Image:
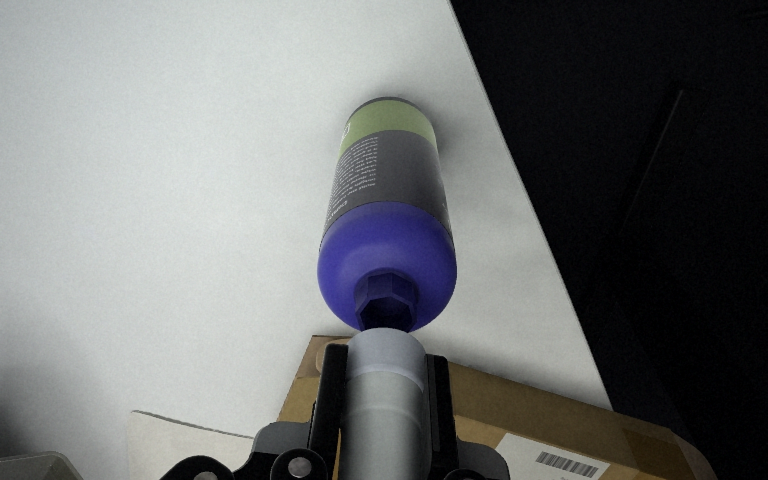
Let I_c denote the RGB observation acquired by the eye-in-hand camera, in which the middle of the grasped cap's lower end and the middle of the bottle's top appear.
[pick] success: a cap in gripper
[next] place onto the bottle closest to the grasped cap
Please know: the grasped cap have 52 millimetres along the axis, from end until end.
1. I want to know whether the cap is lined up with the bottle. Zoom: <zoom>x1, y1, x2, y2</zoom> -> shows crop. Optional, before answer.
<zoom>220, 170, 530, 480</zoom>
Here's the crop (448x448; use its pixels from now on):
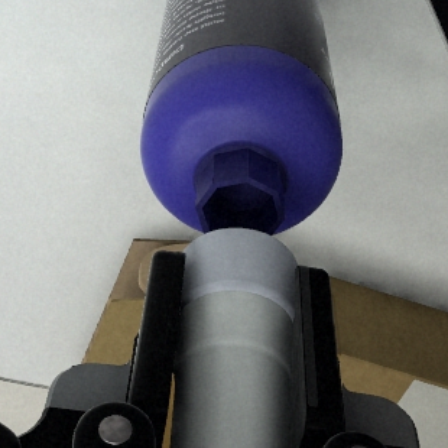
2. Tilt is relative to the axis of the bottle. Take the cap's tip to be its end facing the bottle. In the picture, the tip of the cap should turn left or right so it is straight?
left
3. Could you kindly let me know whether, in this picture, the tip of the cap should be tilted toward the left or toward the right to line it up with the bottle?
The tip should be tilted toward the left.
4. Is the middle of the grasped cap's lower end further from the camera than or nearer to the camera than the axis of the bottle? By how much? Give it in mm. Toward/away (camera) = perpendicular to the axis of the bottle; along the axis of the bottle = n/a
further, 3 mm
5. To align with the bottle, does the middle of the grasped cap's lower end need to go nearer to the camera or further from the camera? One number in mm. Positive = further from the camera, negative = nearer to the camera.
-3
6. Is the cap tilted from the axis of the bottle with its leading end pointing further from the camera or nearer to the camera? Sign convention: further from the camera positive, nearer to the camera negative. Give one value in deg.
-5
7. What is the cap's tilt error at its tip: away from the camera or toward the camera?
The tip is off by 5° toward the camera.
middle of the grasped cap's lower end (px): [237, 270]
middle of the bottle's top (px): [240, 213]
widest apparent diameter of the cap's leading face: 122 px
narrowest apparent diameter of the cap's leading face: 83 px
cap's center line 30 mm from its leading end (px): [231, 398]
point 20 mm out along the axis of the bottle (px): [239, 277]
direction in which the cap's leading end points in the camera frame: [0.04, -0.59, 0.80]
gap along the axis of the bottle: 15 mm
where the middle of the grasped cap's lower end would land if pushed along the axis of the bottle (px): [238, 224]
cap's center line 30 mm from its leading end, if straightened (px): [236, 388]
